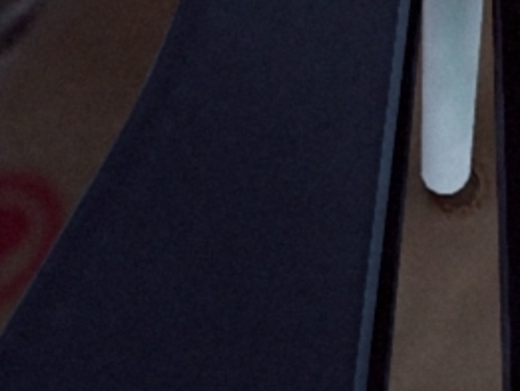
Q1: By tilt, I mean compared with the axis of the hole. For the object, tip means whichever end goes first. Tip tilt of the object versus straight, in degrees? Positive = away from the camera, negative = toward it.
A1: -2°

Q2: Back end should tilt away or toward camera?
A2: toward

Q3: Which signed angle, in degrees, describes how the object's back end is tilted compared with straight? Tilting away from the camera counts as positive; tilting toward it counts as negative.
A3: +2°

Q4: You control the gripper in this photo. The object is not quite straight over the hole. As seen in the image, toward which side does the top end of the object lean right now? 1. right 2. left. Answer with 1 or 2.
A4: 2

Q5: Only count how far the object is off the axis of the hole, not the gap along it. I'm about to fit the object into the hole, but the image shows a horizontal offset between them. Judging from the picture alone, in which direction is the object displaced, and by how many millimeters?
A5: Left, 1.5 mm.
